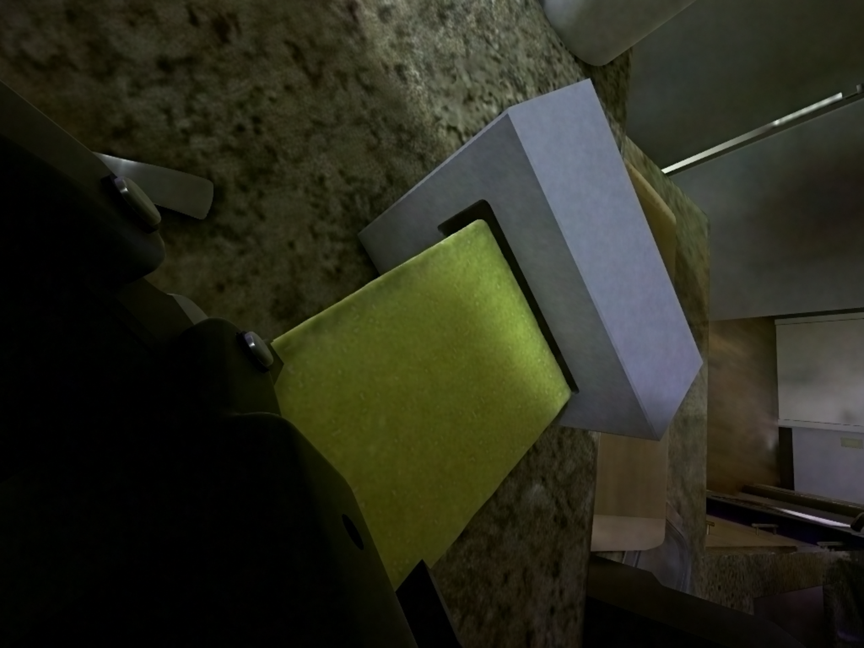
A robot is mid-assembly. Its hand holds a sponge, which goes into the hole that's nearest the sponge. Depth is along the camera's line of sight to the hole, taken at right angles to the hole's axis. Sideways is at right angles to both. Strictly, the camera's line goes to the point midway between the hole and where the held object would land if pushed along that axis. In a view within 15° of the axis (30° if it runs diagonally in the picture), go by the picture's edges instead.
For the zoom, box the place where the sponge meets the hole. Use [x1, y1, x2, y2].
[360, 20, 820, 480]
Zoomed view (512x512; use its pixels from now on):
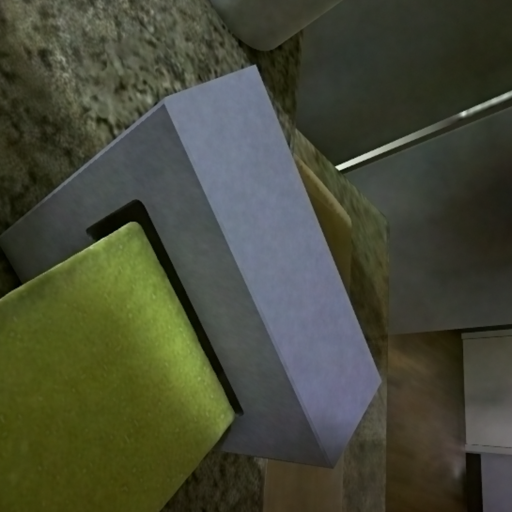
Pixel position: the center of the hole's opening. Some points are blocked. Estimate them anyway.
(163, 320)
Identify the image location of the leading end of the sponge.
(167, 326)
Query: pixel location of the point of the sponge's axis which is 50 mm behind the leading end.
(54, 424)
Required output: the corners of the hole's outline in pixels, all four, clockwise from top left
(84, 229), (139, 196), (247, 417), (181, 413)
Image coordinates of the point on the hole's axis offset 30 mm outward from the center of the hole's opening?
(101, 372)
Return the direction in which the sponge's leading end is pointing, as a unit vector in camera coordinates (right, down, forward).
[0.69, -0.52, 0.51]
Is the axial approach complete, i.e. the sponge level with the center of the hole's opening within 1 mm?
yes
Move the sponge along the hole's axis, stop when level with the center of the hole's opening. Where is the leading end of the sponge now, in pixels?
(168, 325)
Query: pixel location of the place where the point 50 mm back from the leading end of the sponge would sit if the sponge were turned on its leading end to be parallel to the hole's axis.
(54, 423)
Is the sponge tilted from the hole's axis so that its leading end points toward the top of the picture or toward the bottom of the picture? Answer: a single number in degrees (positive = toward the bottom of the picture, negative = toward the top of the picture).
0
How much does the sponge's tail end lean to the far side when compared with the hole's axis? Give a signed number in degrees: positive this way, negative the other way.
0
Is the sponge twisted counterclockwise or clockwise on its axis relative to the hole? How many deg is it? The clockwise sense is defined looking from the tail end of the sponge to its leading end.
counterclockwise, 1 degree
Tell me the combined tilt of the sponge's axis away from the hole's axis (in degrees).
0 degrees
